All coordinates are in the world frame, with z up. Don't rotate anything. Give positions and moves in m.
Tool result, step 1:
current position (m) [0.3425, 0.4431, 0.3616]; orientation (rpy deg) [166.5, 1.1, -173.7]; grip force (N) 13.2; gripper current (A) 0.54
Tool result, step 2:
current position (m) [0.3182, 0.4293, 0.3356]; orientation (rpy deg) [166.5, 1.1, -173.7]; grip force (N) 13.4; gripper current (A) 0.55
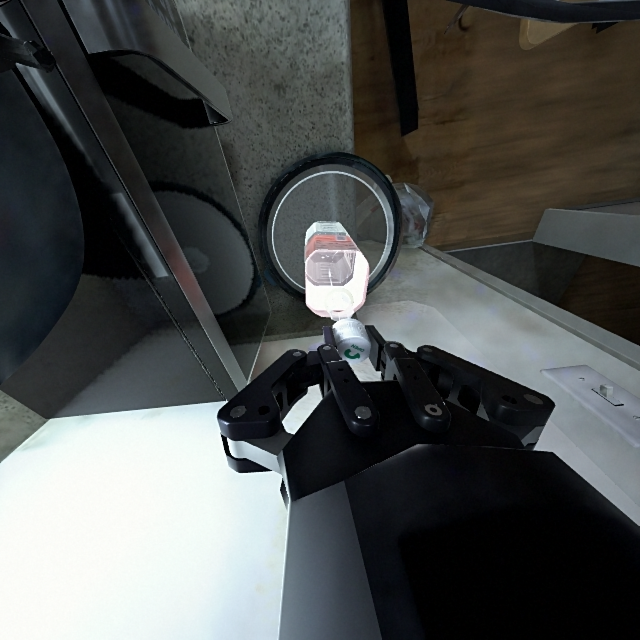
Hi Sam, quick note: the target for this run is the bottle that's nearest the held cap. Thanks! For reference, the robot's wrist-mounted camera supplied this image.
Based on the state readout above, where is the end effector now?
[0.3182, 0.4293, 0.3356]

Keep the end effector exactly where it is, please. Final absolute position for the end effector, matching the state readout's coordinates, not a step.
[0.3182, 0.4293, 0.3356]

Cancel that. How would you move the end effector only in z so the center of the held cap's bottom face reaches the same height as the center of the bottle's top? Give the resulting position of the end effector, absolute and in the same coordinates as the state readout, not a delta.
[0.3182, 0.4293, 0.3038]
